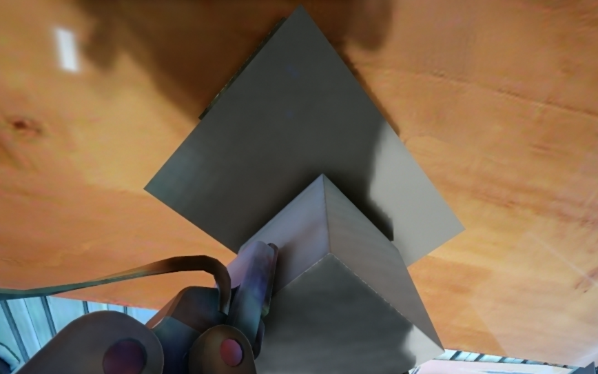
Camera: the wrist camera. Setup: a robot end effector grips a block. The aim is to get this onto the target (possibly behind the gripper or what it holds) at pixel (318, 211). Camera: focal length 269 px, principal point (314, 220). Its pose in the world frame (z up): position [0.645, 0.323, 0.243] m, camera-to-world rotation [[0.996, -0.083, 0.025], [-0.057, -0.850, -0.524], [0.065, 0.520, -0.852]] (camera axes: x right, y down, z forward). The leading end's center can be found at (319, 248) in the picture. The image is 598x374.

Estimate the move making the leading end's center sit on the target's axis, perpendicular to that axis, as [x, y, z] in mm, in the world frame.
[0.9, 19.4, 0.0]

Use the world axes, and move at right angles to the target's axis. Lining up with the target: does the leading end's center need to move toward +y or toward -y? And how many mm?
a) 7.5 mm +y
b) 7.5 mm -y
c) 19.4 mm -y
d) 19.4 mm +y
d

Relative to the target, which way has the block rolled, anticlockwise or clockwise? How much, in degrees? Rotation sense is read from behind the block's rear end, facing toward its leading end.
Anticlockwise, 1.3°

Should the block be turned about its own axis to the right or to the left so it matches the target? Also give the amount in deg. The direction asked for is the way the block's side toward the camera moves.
Right, 1.3°

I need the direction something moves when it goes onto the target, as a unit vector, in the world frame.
[0.00, 0.00, -1.00]

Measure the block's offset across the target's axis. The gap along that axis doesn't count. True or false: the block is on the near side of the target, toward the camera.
False

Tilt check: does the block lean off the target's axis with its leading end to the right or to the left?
Right

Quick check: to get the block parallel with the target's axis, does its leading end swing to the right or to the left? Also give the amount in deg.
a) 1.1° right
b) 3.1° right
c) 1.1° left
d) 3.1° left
d
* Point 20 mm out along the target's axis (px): (322, 233)
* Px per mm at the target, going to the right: 2.0
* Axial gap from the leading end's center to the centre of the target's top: 5.1 mm
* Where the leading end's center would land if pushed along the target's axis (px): (318, 242)
